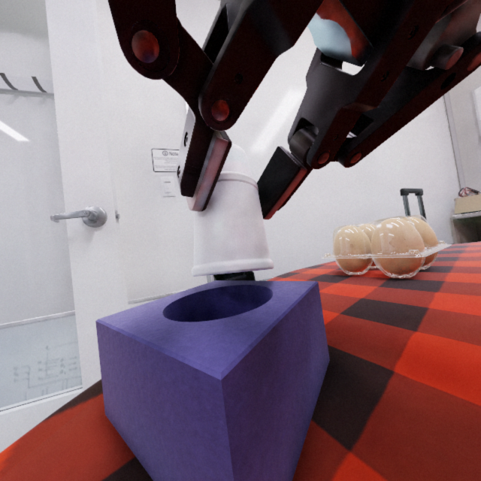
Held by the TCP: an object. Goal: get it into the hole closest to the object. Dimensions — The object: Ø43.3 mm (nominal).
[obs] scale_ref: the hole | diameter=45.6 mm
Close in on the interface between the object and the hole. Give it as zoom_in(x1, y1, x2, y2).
zoom_in(90, 110, 380, 400)
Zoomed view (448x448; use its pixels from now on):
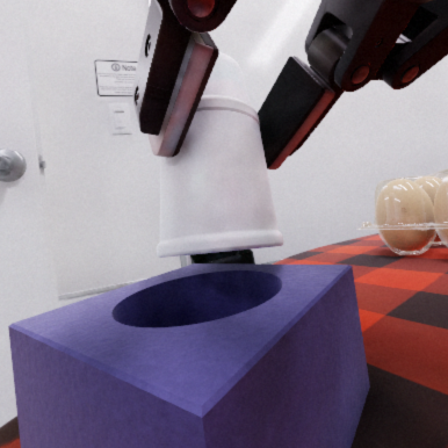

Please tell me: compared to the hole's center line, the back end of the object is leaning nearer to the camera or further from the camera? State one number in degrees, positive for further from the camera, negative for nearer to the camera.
+8

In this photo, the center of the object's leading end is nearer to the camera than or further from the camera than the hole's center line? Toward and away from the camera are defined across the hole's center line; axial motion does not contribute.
Further

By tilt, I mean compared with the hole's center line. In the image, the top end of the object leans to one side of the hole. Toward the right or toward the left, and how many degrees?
Toward the right, 3°

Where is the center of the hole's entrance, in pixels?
(200, 291)

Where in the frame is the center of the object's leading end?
(221, 251)

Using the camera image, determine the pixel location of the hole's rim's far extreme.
(201, 273)

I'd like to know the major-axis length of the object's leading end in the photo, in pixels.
127 px

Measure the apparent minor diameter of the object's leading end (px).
1 px

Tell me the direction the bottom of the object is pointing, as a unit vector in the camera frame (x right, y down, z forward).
[0.09, 0.98, -0.18]

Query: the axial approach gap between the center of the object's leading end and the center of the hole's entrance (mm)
8 mm

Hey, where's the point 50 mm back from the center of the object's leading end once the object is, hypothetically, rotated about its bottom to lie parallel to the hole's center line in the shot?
(202, 110)

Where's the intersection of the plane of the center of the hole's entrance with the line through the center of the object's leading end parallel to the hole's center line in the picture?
(224, 273)
